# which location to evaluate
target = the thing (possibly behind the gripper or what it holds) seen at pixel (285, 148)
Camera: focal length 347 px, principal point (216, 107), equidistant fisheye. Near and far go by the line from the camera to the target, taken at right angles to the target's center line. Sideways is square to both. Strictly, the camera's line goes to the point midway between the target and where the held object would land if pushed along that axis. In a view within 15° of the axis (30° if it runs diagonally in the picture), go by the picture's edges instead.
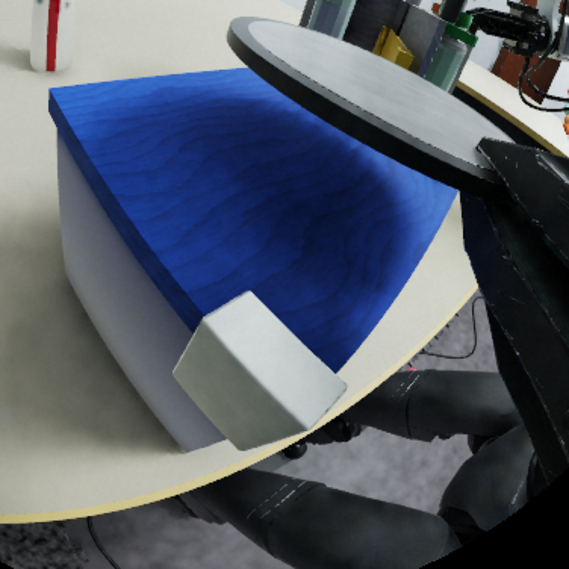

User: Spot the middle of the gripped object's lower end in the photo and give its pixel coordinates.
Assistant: (391, 94)
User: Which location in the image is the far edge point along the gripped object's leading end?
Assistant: (388, 69)
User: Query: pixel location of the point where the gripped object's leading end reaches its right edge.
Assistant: (522, 166)
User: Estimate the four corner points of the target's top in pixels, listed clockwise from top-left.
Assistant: (47, 87), (275, 64), (461, 189), (296, 417)
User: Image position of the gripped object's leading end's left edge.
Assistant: (241, 27)
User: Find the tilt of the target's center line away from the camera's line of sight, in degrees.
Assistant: 60°
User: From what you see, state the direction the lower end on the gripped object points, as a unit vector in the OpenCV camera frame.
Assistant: [-0.29, 0.87, 0.40]
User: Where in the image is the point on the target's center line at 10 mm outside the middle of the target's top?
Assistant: (295, 125)
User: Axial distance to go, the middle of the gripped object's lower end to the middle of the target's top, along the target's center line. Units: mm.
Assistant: 34.3 mm
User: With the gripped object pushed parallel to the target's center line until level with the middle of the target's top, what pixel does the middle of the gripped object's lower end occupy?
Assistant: (345, 182)
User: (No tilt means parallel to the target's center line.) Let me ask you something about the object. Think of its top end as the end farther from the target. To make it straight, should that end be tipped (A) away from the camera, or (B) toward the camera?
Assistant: B
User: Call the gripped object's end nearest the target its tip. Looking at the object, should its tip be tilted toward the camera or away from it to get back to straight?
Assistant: away
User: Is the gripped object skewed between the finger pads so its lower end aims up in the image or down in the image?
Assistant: Down
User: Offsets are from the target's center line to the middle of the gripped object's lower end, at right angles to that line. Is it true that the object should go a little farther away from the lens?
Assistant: Yes
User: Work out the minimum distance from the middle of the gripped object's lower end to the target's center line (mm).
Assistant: 24.3 mm
